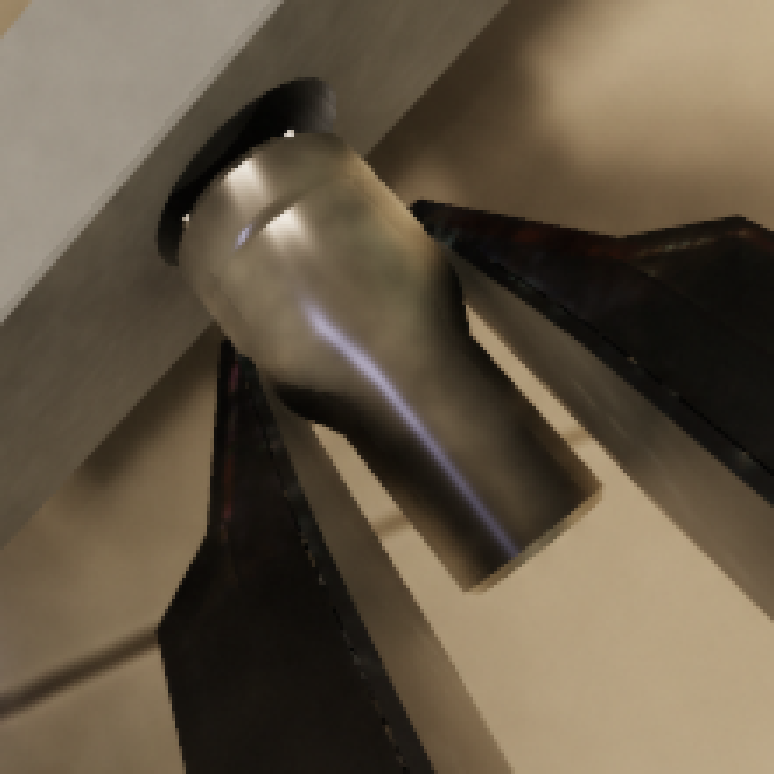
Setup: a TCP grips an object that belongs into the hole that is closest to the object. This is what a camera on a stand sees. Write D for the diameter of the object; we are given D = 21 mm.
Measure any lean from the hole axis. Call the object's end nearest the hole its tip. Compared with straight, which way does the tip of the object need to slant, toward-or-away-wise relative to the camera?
Toward the camera
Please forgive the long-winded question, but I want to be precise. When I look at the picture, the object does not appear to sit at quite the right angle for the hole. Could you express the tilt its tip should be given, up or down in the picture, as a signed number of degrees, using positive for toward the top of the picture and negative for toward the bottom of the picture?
-6°
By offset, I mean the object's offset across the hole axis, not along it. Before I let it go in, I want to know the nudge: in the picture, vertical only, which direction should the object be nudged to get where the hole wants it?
Up
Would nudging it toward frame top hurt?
No
